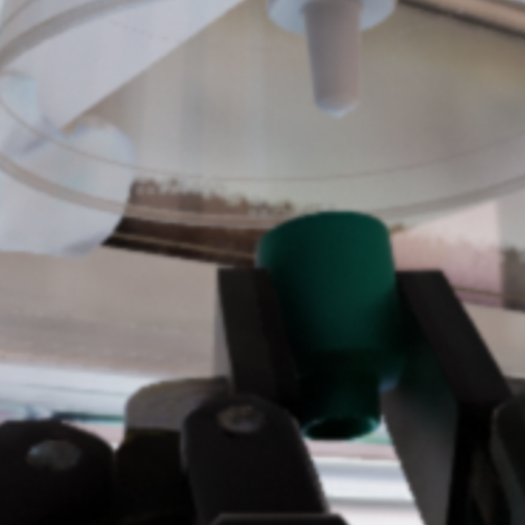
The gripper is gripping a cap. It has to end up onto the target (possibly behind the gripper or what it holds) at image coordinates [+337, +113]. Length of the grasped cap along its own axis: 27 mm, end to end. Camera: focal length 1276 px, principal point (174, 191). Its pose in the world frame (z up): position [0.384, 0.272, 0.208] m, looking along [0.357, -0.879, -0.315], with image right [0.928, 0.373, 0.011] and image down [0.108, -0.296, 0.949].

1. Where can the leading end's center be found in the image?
(321, 239)
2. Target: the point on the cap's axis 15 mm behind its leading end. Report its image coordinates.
(330, 340)
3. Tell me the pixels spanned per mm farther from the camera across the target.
2.7
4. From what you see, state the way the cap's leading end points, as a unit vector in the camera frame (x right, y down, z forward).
[-0.02, -0.86, 0.52]
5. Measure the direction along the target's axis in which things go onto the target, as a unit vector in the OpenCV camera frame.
[-0.01, -0.95, 0.32]
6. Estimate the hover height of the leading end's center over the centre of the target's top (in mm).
16
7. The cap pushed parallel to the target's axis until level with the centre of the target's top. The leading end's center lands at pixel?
(316, 132)
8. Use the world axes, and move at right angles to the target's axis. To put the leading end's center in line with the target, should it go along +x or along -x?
-x
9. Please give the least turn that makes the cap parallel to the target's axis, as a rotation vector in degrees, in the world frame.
[12, 4, 0]
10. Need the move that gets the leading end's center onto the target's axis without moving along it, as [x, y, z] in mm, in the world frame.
[-0.8, 7.5, 0.0]
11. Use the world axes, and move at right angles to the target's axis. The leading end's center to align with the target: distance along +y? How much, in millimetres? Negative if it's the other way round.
8
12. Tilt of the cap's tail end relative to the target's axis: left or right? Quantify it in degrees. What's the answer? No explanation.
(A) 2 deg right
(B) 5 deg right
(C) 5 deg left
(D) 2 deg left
A
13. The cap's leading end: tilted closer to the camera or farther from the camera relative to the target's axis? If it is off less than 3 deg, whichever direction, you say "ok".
farther
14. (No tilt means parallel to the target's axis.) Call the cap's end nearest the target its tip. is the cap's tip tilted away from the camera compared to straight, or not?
yes
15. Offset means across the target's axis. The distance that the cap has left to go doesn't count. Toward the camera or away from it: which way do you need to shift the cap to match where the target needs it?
Toward
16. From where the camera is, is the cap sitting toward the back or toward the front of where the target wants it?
back
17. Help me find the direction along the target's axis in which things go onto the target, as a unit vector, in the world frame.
[0.00, 0.00, -1.00]
